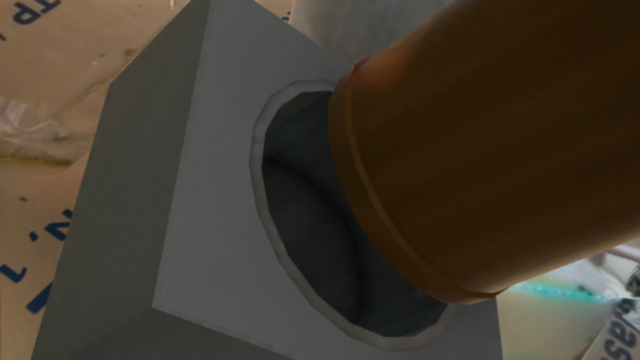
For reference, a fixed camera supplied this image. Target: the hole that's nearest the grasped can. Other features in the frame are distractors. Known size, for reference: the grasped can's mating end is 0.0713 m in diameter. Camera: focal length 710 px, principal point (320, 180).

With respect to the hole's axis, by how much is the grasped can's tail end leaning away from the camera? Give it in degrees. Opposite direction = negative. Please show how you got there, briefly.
Leading end at (419, 180)
50 mm back along its center line: (588, 90)
If it were straight, that would be at (586, 89)
The difference has a component of 1.3 px farther from the camera
At about 1.42 px/mm, that's 1.3 / 1.42 = 0.9 mm
Its tail end leans asin(0.9 / 50) = 1° that way, so its leading end points closer to the camera
So: 1
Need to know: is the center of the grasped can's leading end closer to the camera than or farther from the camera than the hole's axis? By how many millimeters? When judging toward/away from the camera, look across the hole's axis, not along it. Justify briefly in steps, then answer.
Leading end at (419, 180), hole at (368, 206)
Gap along the axis ≈ 13.3 mm
Pushed straight in, it lands at (384, 200)
Its miss has a component of 16.9 px farther from the camera
Scale that way ≈ 2.11 px/mm
Offset = 16.9 / 2.11 = 8.0 mm
So: Farther, 8.0 mm
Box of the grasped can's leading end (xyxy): [324, 68, 498, 305]
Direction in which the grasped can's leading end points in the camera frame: [-0.68, 0.41, 0.61]
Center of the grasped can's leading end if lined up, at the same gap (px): (404, 187)
